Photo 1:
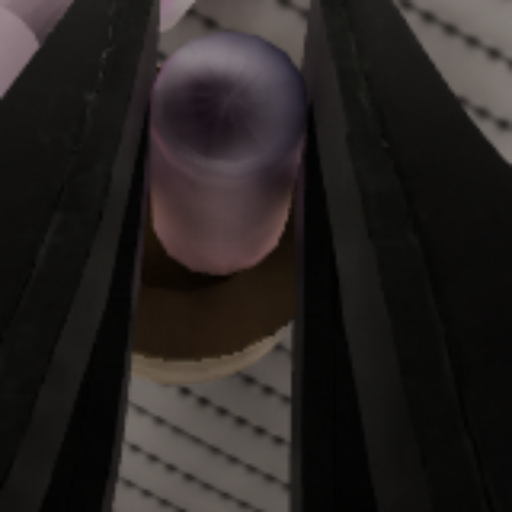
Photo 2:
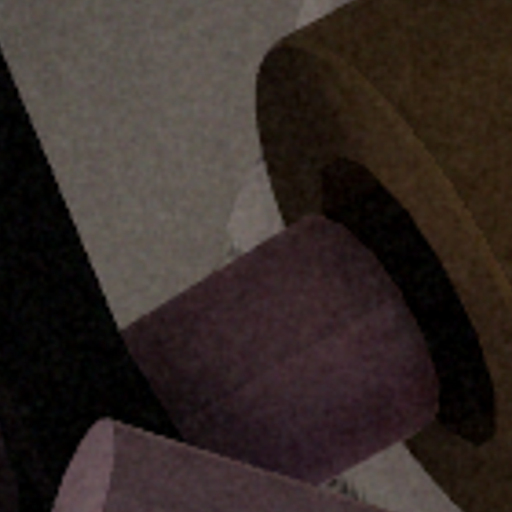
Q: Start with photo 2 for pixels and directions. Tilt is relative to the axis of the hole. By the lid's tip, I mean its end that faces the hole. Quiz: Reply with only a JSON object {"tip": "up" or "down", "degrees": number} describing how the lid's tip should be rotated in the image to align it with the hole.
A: {"tip": "down", "degrees": 2}
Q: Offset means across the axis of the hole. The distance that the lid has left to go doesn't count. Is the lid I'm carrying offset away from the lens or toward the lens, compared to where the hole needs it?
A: It's offset away from the lens.
